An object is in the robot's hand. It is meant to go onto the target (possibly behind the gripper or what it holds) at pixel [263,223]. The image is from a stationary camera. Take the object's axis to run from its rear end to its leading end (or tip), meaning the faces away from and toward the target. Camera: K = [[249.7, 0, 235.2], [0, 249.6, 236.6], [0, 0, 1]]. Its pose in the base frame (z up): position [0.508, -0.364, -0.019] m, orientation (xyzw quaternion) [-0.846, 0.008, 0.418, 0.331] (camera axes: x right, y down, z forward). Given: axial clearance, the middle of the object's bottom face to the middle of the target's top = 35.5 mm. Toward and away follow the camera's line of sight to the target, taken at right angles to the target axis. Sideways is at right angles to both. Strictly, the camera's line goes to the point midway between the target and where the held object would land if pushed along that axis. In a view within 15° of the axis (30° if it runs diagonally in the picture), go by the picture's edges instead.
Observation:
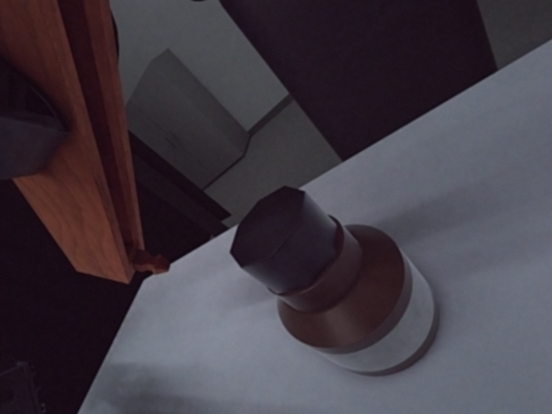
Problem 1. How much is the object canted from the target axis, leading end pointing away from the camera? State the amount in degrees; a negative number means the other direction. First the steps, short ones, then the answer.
If it were straight, the object would be seen about 87° from end-on
It's seen about 103° from end-on
Its rear end leans 103 - 87 = 16° away from the camera, so its leading end points towards the camera
Final answer: -16

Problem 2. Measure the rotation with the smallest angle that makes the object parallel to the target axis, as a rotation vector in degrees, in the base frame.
[-6, 28, 0]

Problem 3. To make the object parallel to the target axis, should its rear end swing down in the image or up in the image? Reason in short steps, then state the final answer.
Leading end at [173, 145]
20 mm back along its center line: [91, 120]
If it were straight, that would be at [96, 79]
The difference has a component of 36.4 px down in the image
At about 4.42 px/mm, that's 36.4 / 4.42 = 8.2 mm
Its rear end leans asin(8.2 / 20) = 24° that way, so its leading end points up in the image
Final answer: Up

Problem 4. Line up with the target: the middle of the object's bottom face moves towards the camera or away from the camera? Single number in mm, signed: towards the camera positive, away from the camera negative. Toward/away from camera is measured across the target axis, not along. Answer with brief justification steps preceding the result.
Leading end at [173, 145], target at [263, 223]
Gap along the axis ≈ 35.5 mm
Pushed straight on, it lands at [267, 227]
Its miss has a component of 5.6 px towards the camera
Scale that way ≈ 1.54 px/mm
Offset = 5.6 / 1.54 = 3.6 mm
Final answer: -3.6
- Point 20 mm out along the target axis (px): [217, 183]
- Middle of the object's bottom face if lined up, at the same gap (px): [173, 145]
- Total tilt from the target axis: 29°
